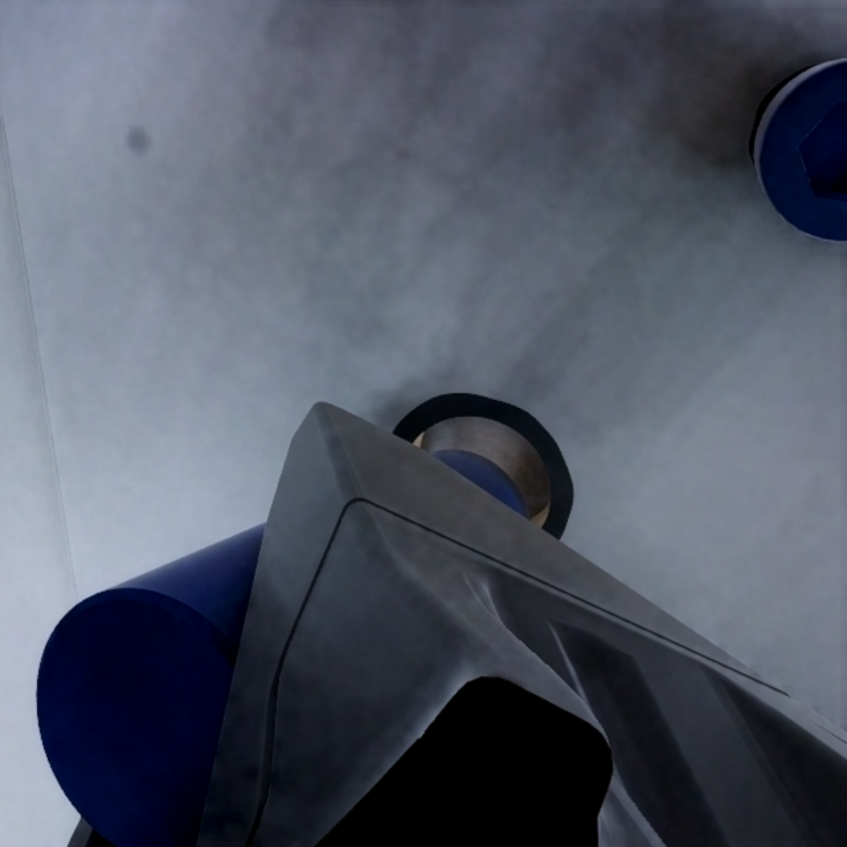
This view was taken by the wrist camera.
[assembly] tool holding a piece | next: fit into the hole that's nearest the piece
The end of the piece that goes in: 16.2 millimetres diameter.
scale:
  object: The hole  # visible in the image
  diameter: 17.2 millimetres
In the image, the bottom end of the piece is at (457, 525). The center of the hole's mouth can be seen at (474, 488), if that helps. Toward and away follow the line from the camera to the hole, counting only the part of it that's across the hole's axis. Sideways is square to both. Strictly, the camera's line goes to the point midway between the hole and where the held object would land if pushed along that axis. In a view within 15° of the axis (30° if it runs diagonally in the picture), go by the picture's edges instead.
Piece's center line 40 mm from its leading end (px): (240, 667)
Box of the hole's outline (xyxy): [400, 416, 550, 558]
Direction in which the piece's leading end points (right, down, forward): [0.38, -0.13, 0.91]
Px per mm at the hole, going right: 9.0
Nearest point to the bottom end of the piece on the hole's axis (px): (455, 523)
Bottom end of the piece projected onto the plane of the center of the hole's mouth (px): (475, 491)
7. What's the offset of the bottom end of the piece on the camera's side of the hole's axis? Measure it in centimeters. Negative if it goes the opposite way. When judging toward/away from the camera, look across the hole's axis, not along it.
-0.02
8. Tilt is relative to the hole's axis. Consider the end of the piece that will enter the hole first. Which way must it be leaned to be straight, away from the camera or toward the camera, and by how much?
Toward the camera, 7°
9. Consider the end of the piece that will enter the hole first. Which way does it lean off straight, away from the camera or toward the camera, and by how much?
Away from the camera, 7°
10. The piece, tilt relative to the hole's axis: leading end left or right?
Right
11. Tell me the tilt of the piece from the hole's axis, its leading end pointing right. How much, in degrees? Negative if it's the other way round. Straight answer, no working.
11
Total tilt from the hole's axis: 13°
